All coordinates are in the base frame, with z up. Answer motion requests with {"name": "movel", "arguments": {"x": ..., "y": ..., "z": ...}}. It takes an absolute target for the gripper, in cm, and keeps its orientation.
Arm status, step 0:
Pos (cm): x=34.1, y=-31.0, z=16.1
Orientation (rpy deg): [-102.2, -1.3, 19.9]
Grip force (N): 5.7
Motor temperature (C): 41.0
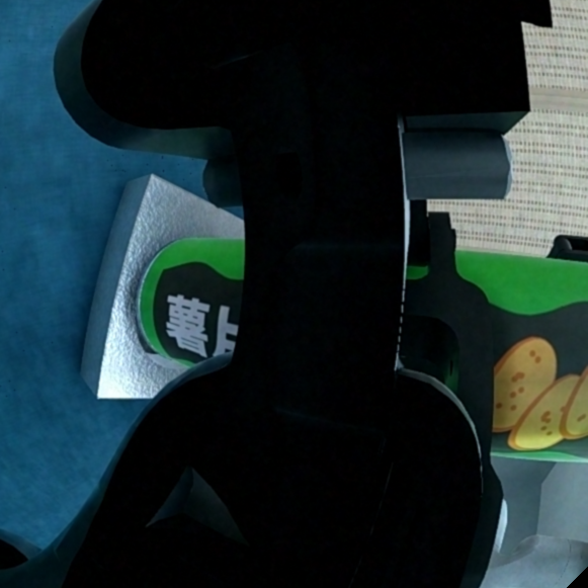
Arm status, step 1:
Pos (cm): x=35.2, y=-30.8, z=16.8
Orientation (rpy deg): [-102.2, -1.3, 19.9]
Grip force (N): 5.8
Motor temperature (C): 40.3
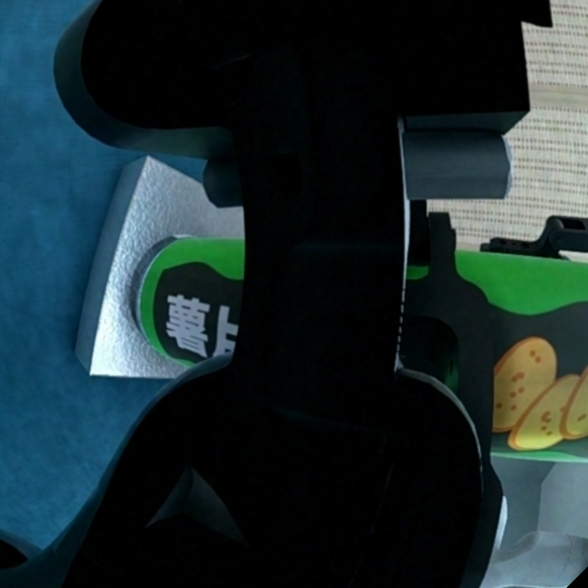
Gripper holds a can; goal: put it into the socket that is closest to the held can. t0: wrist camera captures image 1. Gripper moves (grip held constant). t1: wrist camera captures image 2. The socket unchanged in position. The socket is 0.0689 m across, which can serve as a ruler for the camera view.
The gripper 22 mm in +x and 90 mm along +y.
{"name": "movel", "arguments": {"x": 37.4, "y": -21.8, "z": 16.8}}
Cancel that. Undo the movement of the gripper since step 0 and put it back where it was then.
{"name": "movel", "arguments": {"x": 34.1, "y": -31.0, "z": 16.1}}
